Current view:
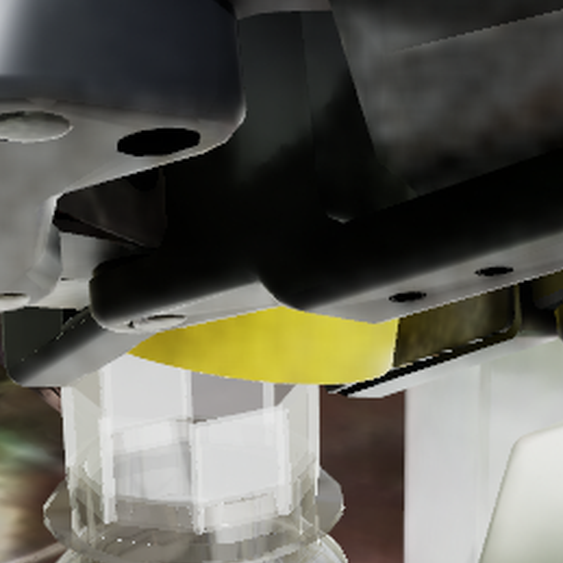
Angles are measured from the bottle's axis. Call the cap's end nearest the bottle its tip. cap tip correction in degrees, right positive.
9

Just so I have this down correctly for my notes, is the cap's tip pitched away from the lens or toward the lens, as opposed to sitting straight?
Toward

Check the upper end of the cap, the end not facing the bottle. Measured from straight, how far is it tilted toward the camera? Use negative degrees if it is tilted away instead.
-6°

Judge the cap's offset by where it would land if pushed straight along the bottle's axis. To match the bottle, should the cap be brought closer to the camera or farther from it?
Farther

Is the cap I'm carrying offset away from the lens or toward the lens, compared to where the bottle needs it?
It's offset toward the lens.

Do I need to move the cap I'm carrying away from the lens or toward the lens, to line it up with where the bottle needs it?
I need to move it away from the lens.

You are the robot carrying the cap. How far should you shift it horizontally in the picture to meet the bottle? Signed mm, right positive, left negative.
-5.5 mm

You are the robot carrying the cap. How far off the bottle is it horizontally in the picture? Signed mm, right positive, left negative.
+5.5 mm
